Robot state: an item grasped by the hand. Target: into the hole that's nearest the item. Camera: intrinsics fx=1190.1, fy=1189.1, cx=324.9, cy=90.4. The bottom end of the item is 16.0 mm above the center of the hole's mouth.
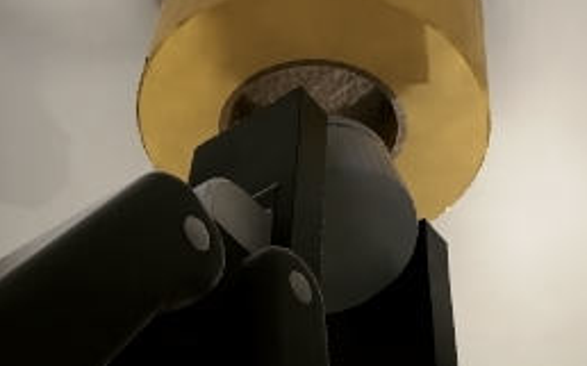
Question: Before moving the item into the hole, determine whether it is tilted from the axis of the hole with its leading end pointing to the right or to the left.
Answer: Left
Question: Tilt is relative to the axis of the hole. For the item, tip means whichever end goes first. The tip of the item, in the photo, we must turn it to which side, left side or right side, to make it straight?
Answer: right
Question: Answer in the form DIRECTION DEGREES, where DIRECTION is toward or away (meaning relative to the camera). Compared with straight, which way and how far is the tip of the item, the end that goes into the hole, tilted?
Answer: away 13
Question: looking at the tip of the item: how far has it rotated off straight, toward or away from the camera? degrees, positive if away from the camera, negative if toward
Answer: +13°
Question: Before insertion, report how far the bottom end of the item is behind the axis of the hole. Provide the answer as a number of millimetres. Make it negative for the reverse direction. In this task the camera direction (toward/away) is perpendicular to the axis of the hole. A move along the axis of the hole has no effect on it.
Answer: -1
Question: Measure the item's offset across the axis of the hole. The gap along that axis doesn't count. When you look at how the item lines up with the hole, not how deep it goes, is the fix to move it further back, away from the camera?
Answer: Yes
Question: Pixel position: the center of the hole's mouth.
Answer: [312, 130]
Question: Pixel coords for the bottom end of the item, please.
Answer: [308, 190]
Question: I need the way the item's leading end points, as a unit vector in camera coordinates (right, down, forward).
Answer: [-0.20, -0.45, 0.87]
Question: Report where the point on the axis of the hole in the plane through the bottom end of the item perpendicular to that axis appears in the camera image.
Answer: [305, 194]
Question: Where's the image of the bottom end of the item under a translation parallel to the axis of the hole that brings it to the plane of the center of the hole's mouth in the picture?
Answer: [314, 126]
